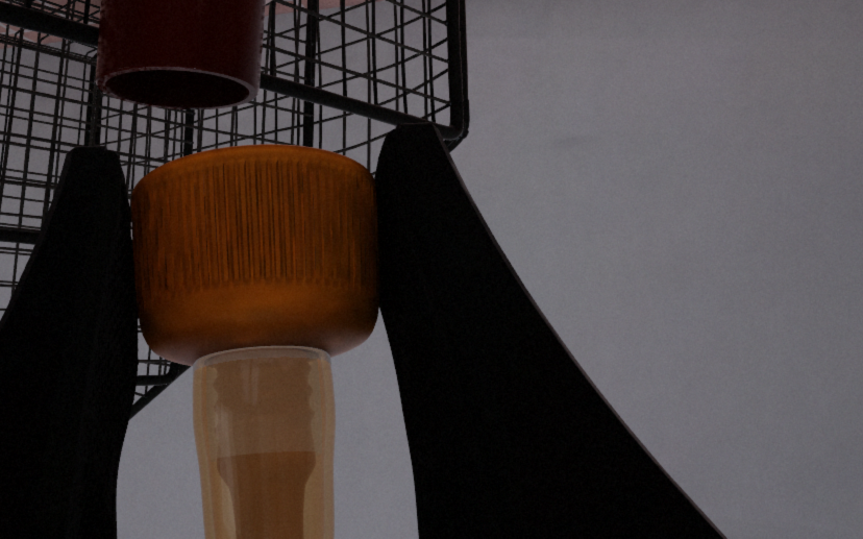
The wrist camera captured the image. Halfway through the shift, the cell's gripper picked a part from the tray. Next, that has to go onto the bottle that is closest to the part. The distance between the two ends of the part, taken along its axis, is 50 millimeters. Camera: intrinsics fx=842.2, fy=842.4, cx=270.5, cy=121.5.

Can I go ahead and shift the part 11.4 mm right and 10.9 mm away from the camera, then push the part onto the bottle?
No. That move goes the wrong way. Swing the part's back end 4° left and 13° away from the camera, pivoting on its leading end. Shift the part 11.4 mm left and 10.9 mm away from the camera. Then push it straight on.
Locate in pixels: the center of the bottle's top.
(178, 90)
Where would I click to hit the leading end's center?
(253, 193)
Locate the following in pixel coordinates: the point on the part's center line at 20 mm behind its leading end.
(262, 344)
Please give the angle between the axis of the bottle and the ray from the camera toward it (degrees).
75
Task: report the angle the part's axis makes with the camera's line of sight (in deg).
69
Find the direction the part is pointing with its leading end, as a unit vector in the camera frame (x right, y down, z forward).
[-0.06, -0.90, 0.44]
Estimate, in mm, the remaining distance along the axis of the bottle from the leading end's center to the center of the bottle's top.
16.6 mm
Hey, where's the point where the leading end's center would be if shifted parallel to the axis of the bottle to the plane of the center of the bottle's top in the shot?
(258, 74)
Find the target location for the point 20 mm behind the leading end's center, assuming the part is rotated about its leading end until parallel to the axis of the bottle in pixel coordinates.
(248, 347)
